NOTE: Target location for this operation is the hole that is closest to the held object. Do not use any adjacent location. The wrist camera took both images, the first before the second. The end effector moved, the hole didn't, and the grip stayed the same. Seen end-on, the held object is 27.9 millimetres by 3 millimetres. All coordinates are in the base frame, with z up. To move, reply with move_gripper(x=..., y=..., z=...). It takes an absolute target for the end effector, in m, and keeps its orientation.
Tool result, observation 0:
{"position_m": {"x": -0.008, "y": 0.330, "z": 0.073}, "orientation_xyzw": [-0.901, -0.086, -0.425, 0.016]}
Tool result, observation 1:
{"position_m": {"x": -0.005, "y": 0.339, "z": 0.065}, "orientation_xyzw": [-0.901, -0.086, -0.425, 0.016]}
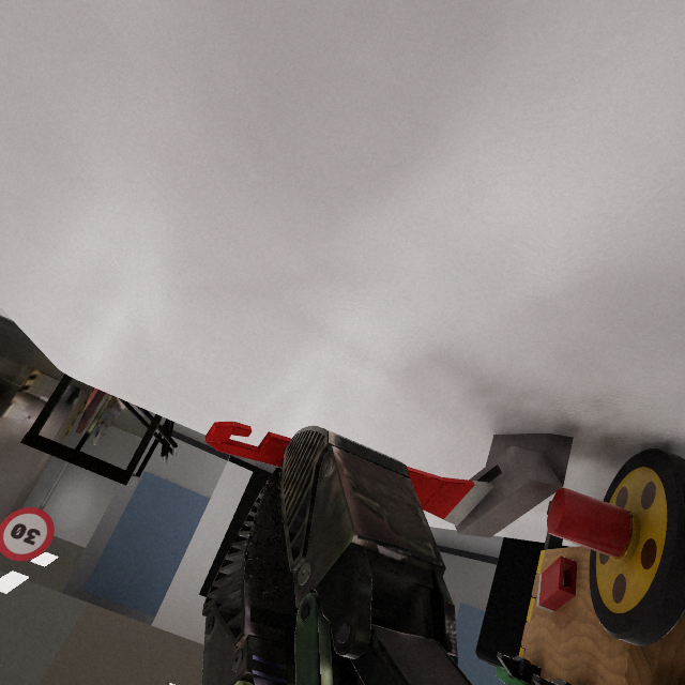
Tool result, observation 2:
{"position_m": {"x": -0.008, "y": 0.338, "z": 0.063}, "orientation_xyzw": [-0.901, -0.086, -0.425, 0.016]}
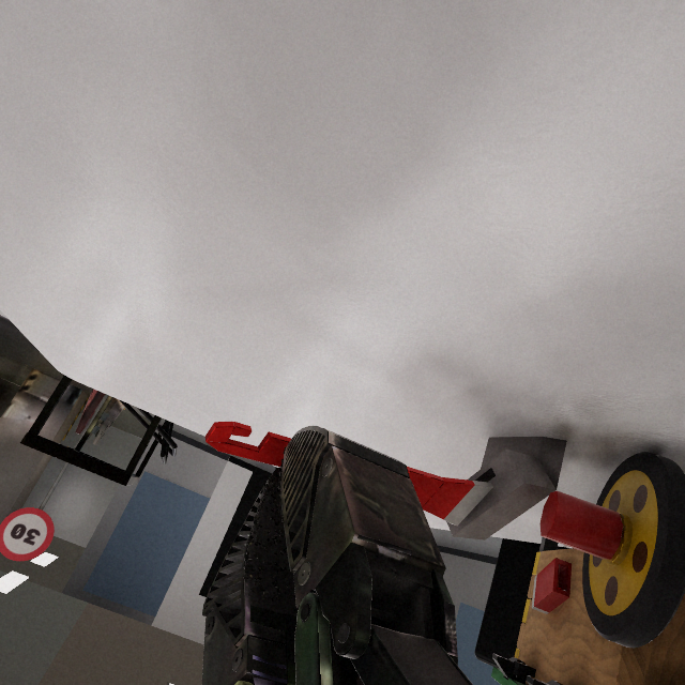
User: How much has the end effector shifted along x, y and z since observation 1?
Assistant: {"x": -0.003, "y": -0.001, "z": -0.002}
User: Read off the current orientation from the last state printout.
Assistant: [-0.901, -0.086, -0.425, 0.016]
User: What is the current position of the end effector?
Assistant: {"x": -0.008, "y": 0.338, "z": 0.063}
